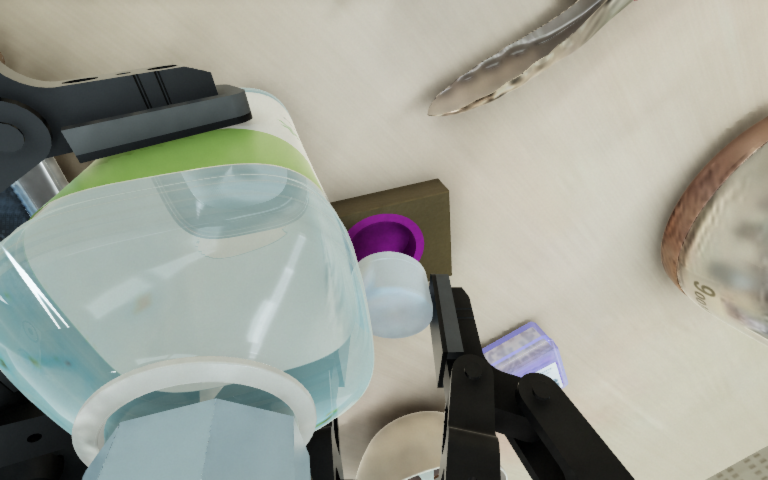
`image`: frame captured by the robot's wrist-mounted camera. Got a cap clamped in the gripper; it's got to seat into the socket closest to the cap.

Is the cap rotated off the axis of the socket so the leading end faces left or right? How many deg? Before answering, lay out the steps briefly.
Leading end at x=388, y=278
20 mm back along its center line: x=388, y=316
If it were straight, that would be at x=401, y=311
The difference has a component of 13.8 px left
At about 2.62 px/mm, that's 13.8 / 2.62 = 5.3 mm
Its rear end leans asin(5.3 / 20) = 15° that way, so its leading end points right
Final answer: 15 deg right

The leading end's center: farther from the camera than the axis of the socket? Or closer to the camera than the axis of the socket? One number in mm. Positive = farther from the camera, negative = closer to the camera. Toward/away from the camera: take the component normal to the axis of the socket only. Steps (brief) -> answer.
Leading end at x=388, y=278, socket at x=382, y=251
Gap along the axis ≈ 28.8 mm
Pushed straight in, it lands at x=375, y=242
Its miss has a component of 10.6 px closer to the camera
Scale that way ≈ 1.63 px/mm
Offset = 10.6 / 1.63 = 6.5 mm
Final answer: -6.5

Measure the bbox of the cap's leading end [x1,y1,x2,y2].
[351, 251, 426, 302]

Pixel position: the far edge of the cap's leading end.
x=398, y=302

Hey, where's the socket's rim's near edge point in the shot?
x=371, y=223

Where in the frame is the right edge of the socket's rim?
x=415, y=238

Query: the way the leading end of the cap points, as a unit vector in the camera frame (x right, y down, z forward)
[0.02, -0.65, 0.76]

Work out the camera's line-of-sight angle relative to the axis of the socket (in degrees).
36

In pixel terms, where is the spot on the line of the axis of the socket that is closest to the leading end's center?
x=396, y=287
